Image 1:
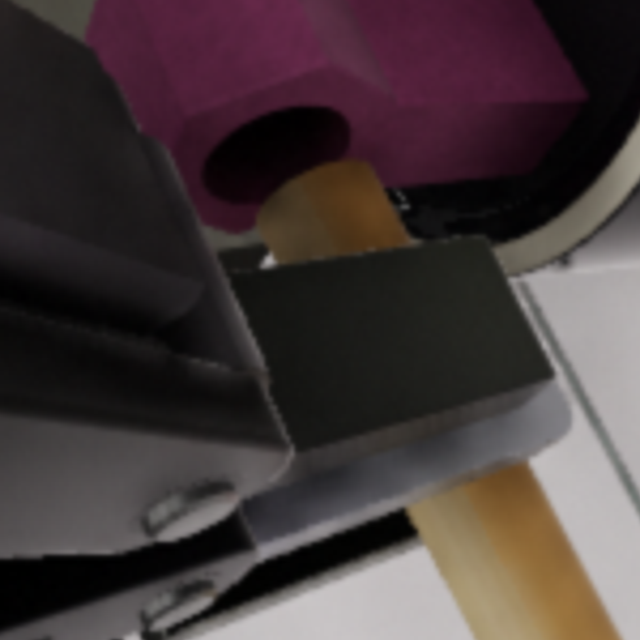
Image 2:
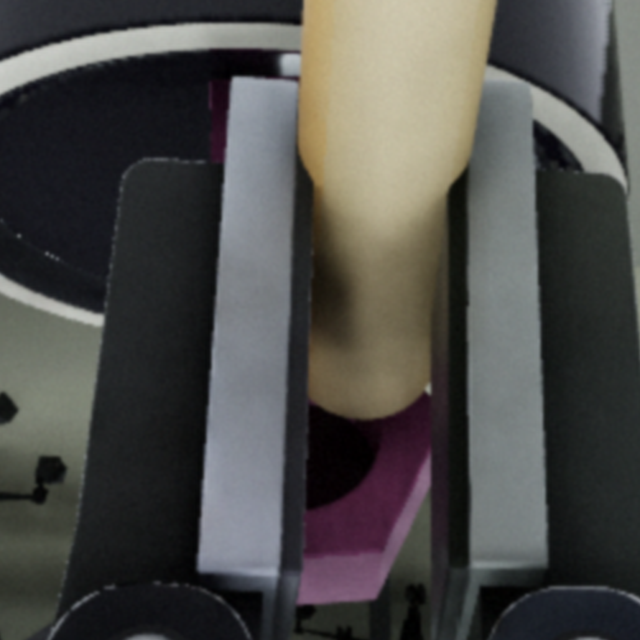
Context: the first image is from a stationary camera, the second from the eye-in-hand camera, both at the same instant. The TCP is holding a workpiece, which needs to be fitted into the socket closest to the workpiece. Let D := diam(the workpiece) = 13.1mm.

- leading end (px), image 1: (315, 199)
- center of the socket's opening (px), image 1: (278, 156)
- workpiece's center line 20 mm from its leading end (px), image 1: (405, 367)
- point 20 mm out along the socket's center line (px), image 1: (357, 334)
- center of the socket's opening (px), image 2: (296, 426)
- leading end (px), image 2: (362, 350)
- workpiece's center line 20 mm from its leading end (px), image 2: (374, 237)
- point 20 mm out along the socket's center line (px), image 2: (291, 345)
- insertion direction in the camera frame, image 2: [-0.03, 0.43, 0.90]
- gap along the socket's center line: 1.0 mm
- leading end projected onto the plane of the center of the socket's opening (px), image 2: (362, 354)
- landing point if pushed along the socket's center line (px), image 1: (311, 191)
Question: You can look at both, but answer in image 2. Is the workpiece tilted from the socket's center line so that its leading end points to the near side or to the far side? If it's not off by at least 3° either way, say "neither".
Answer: near side
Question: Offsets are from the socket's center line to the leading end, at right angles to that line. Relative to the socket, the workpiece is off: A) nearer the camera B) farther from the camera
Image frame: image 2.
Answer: B
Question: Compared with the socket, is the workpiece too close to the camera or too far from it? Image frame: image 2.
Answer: Too far
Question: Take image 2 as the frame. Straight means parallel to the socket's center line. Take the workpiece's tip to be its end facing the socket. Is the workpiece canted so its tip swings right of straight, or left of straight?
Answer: Left
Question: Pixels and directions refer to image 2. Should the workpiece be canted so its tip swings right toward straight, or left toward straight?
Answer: Right
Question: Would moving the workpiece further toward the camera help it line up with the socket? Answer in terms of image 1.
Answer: Yes
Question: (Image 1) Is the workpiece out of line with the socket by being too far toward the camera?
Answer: No
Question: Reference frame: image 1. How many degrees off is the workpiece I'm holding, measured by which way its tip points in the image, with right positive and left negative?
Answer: -3°
